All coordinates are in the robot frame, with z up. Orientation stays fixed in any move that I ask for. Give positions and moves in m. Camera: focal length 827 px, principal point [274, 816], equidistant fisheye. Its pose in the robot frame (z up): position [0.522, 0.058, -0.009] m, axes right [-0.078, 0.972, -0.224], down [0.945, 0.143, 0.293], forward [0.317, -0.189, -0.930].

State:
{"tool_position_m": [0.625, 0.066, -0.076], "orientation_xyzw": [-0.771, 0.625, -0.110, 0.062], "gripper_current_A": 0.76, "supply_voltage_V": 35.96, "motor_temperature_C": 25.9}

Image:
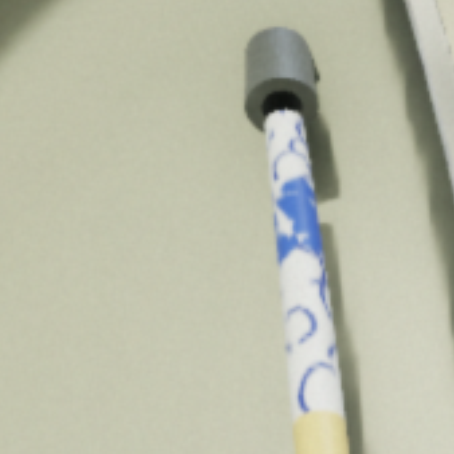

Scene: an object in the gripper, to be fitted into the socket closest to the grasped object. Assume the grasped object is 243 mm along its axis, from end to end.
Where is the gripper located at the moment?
[0.625, 0.066, -0.076]
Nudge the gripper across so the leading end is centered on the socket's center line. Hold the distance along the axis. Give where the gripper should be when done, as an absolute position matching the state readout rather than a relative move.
[0.625, 0.066, -0.076]
